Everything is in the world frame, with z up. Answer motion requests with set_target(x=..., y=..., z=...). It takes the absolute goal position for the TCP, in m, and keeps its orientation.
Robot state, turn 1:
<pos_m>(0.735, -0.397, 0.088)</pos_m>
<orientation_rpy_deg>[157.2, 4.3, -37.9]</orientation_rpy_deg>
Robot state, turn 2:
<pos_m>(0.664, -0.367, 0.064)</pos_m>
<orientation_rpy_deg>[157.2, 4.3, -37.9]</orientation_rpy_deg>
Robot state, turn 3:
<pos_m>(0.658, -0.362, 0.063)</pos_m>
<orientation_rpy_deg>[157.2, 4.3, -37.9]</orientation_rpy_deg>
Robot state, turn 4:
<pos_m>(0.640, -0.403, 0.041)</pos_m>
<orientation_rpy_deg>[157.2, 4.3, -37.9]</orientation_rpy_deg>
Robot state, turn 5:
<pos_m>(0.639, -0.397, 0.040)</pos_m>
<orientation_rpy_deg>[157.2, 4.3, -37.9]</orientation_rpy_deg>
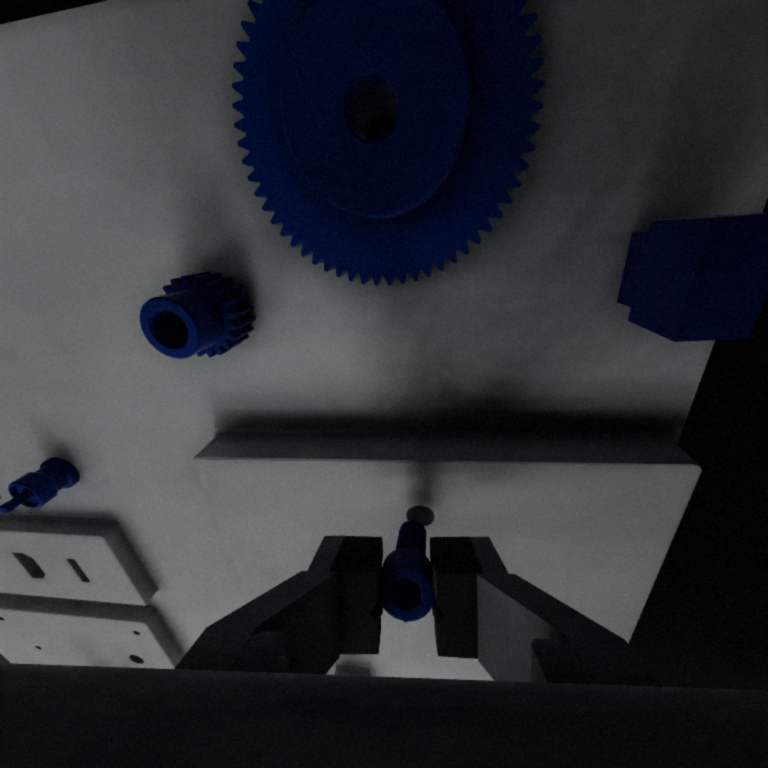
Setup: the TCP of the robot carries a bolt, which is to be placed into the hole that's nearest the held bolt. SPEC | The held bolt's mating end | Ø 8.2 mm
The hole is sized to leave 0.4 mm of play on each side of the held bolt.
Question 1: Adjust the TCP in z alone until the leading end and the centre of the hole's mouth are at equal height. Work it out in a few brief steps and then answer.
Now at (0.639, -0.397, 0.040)
Move by (0.000, 0.000, -0.006)
x: 0.639 + 0.000 = 0.639
y: -0.397 + 0.000 = -0.397
z: 0.040 - 0.006 = 0.034
Answer: set_target(x=0.639, y=-0.397, z=0.034)
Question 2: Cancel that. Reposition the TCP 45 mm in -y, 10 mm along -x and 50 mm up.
set_target(x=0.629, y=-0.442, z=0.090)
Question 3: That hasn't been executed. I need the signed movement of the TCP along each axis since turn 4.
(-0.001, 0.006, -0.001)
